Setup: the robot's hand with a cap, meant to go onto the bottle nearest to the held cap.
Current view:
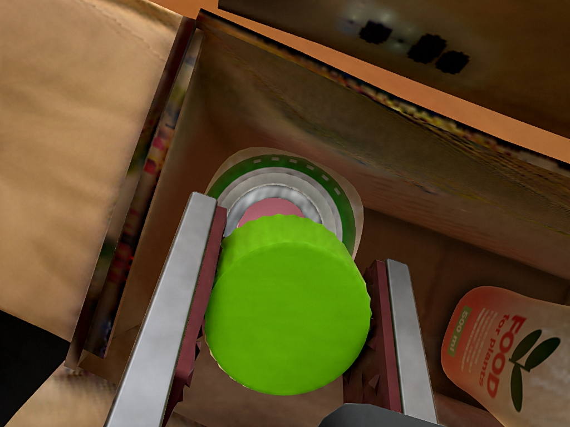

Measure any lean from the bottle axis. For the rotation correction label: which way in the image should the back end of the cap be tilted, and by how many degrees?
Left, 5°
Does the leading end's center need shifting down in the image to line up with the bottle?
no
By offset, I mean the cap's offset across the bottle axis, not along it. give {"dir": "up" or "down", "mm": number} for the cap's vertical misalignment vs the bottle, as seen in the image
{"dir": "down", "mm": 10.9}
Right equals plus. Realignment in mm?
-1.9 mm
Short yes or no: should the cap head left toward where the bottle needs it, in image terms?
Yes
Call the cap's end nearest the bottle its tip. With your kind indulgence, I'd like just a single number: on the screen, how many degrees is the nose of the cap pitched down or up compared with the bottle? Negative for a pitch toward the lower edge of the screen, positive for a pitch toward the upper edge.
+16°
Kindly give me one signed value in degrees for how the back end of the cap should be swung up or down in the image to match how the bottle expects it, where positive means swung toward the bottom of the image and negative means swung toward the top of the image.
-16°
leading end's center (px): (280, 288)
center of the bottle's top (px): (273, 234)
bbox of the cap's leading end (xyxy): [203, 214, 355, 357]
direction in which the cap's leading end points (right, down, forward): [-0.09, -0.25, 0.96]
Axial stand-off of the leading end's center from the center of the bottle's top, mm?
Hard to tell when looking along the axis: probably 19 to 34 mm. A side view would help.
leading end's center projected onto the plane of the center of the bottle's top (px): (281, 277)
